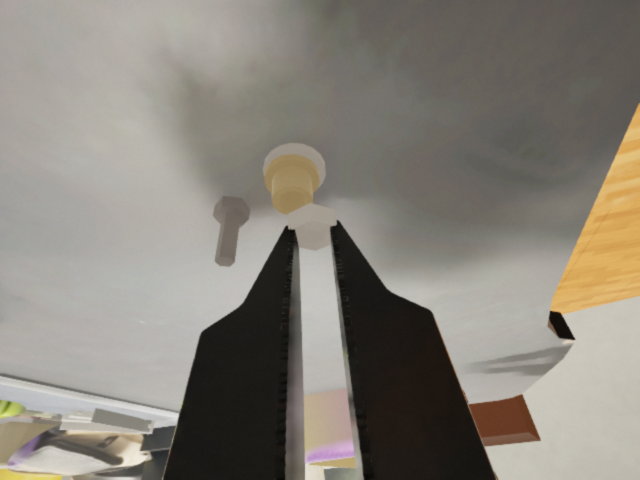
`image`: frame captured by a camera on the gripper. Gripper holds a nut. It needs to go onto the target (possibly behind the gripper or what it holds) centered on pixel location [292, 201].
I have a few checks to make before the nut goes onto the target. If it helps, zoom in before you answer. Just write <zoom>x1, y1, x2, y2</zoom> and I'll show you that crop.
<zoom>270, 160, 400, 290</zoom>
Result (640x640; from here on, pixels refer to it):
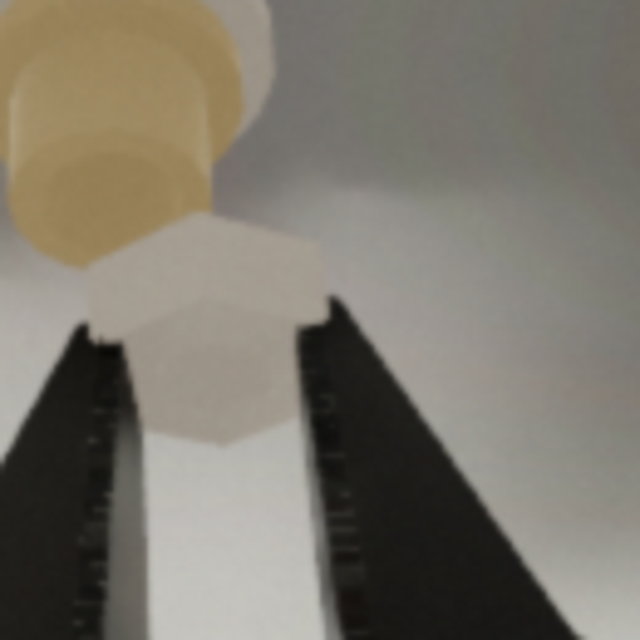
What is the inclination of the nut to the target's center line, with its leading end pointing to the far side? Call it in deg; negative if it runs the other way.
-4
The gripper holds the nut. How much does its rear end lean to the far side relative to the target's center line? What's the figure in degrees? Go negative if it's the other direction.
4
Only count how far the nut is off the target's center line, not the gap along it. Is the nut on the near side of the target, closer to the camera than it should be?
No
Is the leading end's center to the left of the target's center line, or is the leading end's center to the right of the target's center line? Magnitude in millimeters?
4.7 mm right
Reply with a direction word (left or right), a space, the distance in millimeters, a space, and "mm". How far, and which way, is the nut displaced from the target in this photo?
right 4.7 mm
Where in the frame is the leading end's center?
(208, 294)
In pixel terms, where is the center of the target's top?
(111, 204)
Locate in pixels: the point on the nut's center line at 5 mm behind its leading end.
(214, 377)
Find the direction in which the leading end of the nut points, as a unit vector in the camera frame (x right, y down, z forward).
[-0.07, -0.84, 0.54]
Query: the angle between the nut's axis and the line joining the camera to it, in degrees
53
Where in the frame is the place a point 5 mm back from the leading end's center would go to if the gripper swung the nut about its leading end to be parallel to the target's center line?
(213, 373)
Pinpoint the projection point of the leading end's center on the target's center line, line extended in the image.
(111, 245)
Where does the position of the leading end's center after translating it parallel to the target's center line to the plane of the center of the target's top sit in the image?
(206, 254)
